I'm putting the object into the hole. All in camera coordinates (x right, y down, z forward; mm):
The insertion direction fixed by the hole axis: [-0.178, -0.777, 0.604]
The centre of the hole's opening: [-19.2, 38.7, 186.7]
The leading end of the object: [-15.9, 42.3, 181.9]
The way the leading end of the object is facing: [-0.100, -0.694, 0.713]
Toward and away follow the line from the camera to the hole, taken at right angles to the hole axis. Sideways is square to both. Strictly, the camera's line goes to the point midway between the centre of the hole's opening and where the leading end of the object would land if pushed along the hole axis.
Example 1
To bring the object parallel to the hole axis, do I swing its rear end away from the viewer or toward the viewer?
Away

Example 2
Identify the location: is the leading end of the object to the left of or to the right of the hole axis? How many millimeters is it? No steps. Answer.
Right, 2.3 mm

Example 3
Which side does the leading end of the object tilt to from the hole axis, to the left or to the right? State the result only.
Right
